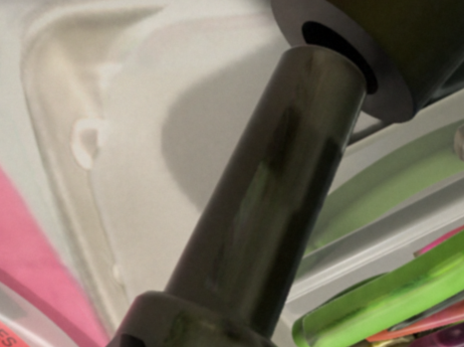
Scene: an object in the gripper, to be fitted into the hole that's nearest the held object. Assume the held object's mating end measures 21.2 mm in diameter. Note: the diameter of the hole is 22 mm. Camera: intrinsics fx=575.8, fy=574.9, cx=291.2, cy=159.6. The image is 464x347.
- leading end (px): (324, 73)
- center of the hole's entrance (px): (339, 59)
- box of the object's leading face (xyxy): [281, 42, 369, 101]
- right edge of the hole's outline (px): (375, 93)
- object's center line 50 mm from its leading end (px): (231, 284)
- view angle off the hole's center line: 70°
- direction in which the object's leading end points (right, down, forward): [0.37, -0.85, 0.37]
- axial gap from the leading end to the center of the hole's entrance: 5 mm
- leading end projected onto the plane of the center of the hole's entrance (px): (338, 58)
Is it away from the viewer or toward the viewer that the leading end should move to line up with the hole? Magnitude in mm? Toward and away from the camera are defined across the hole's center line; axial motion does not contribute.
0 mm
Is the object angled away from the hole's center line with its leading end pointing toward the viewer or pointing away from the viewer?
away
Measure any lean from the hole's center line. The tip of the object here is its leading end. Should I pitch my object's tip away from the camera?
No.
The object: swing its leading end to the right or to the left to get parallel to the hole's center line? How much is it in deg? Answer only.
right, 17°
